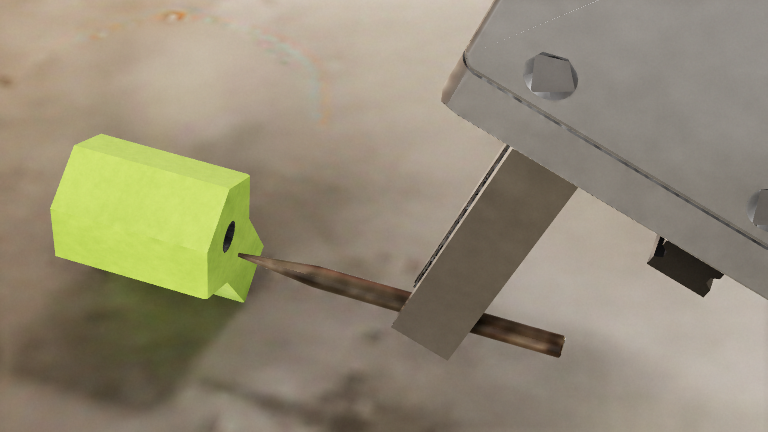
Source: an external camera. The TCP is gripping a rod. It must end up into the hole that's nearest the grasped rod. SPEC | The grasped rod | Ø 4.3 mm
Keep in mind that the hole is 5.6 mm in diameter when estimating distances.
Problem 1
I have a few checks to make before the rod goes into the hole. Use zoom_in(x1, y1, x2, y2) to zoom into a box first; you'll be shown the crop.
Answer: zoom_in(220, 170, 410, 360)
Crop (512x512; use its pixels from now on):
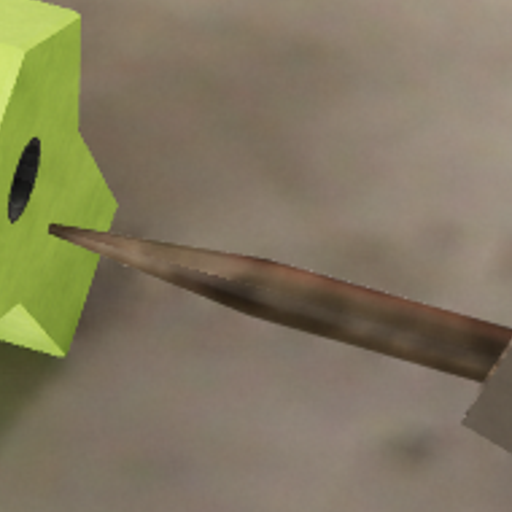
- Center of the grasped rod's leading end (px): [49, 228]
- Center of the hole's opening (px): [24, 179]
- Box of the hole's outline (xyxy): [10, 142, 38, 217]
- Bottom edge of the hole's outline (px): [13, 217]
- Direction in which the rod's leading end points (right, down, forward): [-0.95, -0.26, 0.17]
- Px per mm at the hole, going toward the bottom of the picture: 13.8
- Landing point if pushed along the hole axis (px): [13, 217]
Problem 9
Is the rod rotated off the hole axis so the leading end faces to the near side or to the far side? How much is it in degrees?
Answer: 1 degree to the far side
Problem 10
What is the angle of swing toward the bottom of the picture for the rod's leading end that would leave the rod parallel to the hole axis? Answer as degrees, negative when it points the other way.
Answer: 0
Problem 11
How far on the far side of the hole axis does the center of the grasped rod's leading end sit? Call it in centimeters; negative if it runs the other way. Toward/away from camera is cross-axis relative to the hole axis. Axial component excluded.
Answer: 0.0
